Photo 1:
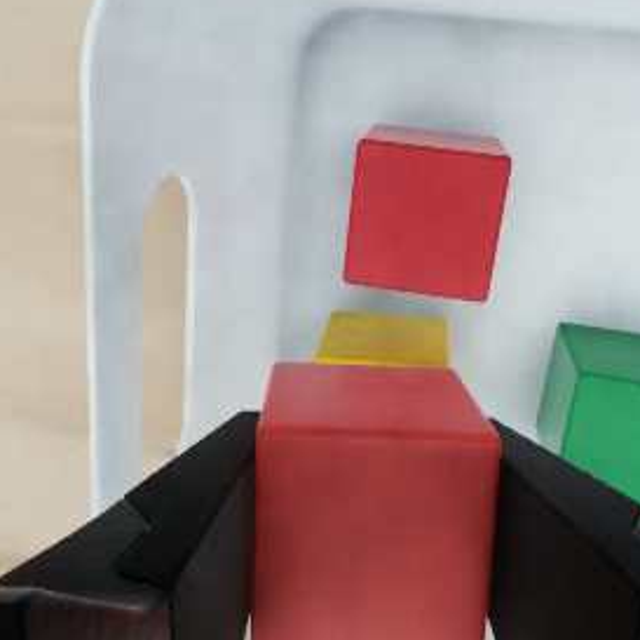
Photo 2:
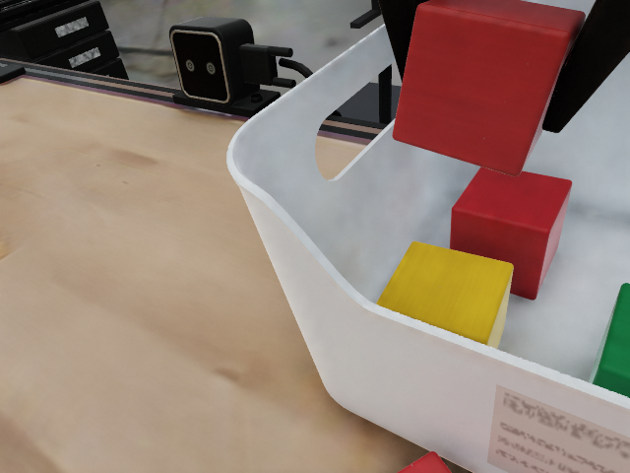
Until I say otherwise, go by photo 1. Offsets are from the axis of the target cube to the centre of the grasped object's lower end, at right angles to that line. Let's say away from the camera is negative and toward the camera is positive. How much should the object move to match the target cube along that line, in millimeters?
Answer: -15.5 mm
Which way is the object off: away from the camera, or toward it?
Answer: toward
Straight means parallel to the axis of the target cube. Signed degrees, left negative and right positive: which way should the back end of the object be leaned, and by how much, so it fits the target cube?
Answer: -8°
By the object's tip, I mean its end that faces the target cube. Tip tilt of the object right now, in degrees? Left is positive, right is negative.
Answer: +8°
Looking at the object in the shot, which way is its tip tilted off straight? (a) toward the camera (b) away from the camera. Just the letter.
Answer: b
